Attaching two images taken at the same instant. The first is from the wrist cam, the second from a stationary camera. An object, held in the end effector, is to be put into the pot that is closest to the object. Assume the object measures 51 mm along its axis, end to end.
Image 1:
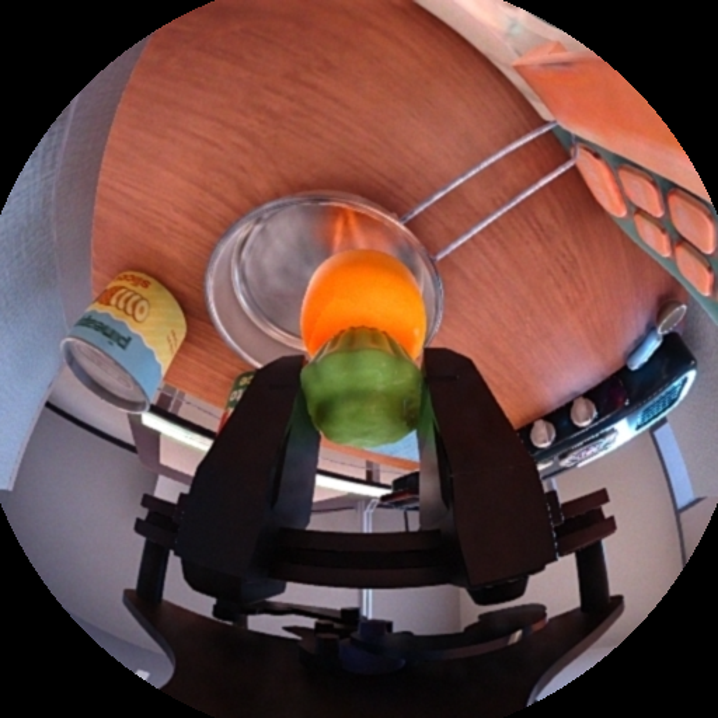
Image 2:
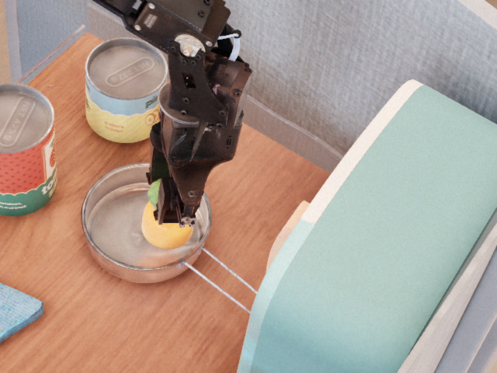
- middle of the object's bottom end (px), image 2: x=167, y=228
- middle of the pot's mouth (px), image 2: x=147, y=213
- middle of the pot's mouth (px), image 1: x=319, y=318
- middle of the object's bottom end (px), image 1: x=363, y=298
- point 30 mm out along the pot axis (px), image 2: x=148, y=190
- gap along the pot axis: 6 mm
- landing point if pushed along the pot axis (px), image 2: x=166, y=232
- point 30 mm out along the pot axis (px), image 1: x=309, y=378
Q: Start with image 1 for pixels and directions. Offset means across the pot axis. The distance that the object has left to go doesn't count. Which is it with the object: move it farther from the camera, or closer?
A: Move it farther from the camera, 16 mm.
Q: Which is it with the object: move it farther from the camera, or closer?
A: Move it farther from the camera, 16 mm.
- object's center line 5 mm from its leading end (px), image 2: x=167, y=224
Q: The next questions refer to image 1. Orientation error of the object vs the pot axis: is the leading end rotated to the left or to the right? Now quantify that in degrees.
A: 1.1° right
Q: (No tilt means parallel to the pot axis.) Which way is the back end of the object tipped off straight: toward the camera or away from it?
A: The back end is tipped toward the camera.
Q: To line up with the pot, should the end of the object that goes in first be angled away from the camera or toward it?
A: toward
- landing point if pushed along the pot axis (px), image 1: x=363, y=288
